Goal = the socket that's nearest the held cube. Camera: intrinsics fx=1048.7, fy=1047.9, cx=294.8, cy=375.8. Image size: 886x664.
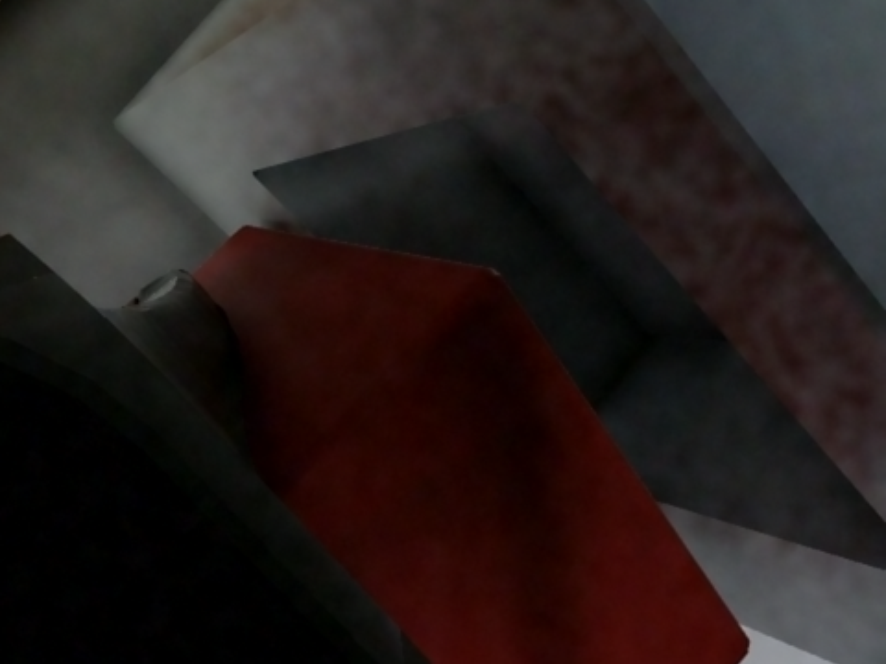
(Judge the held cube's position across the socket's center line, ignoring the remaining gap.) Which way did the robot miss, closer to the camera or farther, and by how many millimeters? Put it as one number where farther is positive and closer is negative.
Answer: +17.4 mm

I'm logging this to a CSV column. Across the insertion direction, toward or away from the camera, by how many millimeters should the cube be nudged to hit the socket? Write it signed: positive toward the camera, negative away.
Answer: 17.4

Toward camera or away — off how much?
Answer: 17.4 mm away from the camera.

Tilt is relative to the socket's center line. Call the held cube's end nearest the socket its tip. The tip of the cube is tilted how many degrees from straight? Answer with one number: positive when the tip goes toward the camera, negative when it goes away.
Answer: -2°

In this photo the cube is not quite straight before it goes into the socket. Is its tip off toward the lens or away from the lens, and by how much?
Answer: Away from the lens, 2°

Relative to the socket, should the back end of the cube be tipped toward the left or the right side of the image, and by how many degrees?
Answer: Toward the right side, 5 degrees

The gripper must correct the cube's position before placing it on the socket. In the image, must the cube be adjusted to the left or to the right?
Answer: To the right
